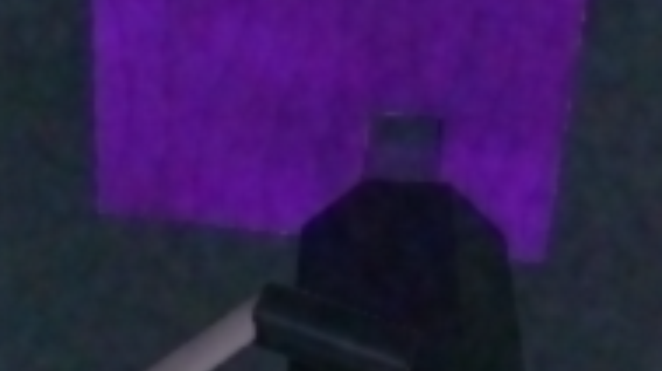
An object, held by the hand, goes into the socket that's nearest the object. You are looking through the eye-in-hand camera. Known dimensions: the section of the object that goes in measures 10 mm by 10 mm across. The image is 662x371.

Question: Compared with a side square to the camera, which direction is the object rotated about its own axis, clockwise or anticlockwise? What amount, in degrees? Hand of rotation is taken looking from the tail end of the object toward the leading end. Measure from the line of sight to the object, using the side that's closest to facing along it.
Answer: 4° clockwise
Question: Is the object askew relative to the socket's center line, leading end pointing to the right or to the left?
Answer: left
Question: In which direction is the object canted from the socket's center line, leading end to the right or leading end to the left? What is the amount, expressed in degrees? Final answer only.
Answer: 5° left
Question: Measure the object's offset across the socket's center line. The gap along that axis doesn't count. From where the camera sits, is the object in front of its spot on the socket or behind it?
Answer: in front
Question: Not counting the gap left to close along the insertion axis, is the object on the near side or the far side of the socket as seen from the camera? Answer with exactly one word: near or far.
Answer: near
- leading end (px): (398, 163)
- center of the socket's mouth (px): (400, 149)
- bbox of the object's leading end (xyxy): [369, 137, 428, 187]
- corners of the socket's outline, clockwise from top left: (365, 112), (442, 120), (434, 185), (360, 177)
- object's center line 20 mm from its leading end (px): (400, 245)
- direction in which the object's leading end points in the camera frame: [0.04, -0.49, 0.87]
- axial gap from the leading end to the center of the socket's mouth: 12.2 mm
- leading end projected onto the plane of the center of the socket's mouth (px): (403, 123)
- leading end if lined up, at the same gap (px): (395, 190)
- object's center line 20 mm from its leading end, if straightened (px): (388, 239)
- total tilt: 5°
